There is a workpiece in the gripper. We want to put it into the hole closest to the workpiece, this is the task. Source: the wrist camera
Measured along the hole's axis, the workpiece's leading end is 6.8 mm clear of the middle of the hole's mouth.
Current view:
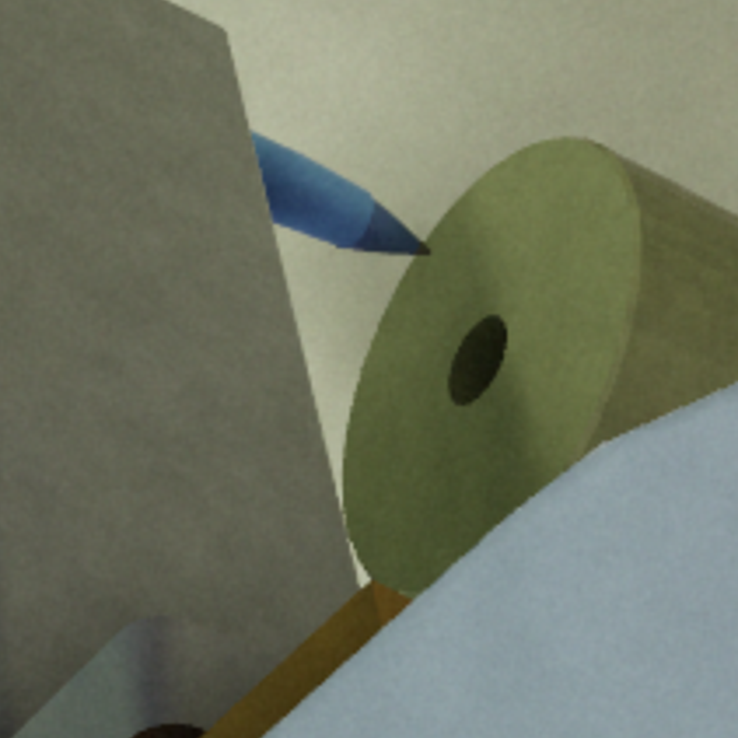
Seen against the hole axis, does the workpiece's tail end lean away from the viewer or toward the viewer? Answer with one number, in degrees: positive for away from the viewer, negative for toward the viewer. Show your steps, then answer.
If it were straight, the workpiece would be seen about 64° from end-on
It's seen about 59° from end-on
Its tail end leans 64 - 59 = 5° toward the viewer, so its leading end points away from the viewer
=> -5

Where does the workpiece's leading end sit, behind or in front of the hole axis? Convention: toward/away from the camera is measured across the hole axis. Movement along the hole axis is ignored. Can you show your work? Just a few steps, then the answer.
Leading end at [430, 253], hole at [477, 360]
Gap along the axis ≈ 6.8 mm
Pushed straight in, it lands at [488, 281]
Its miss has a component of 23.1 px away from the viewer
Scale that way ≈ 5.0 px/mm
Offset = 23.1 / 5.0 = 4.6 mm
=> behind
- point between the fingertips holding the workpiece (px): [17, 44]
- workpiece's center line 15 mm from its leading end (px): [299, 196]
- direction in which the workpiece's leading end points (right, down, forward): [0.79, 0.32, 0.53]
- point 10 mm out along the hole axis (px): [389, 320]
